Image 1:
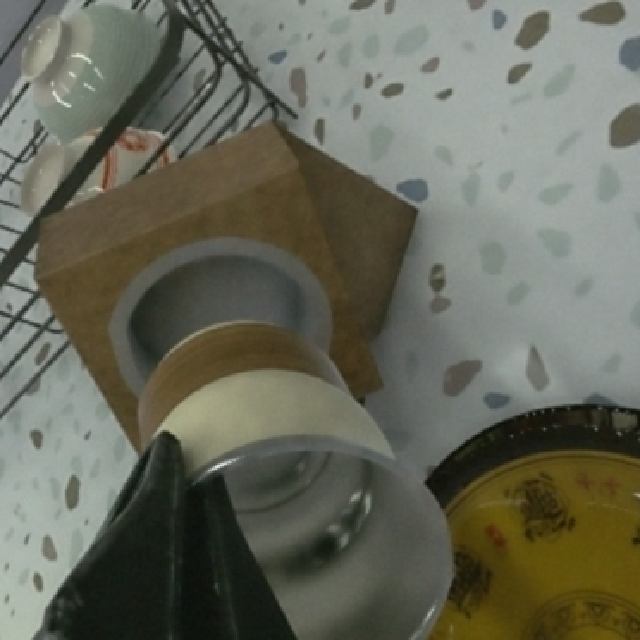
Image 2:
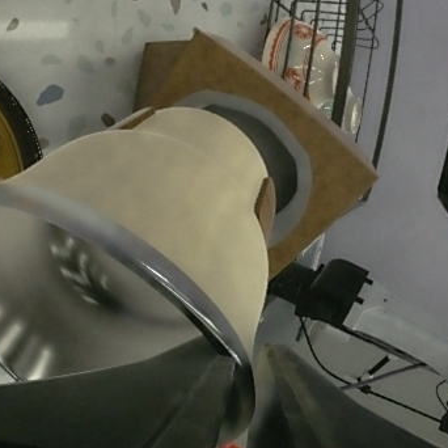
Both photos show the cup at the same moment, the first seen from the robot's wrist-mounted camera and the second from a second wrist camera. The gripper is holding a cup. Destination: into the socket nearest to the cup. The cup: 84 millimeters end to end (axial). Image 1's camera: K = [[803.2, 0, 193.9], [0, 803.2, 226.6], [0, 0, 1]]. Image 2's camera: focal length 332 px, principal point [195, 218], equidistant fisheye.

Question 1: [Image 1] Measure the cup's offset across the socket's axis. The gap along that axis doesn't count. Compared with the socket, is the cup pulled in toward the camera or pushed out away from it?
Pushed out
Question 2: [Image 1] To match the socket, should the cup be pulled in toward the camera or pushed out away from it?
Pulled in
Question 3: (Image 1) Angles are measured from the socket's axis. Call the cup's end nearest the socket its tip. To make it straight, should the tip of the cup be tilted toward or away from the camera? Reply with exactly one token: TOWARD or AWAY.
TOWARD
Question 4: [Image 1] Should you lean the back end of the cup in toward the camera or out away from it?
away
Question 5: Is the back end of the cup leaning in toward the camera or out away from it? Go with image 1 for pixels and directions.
toward
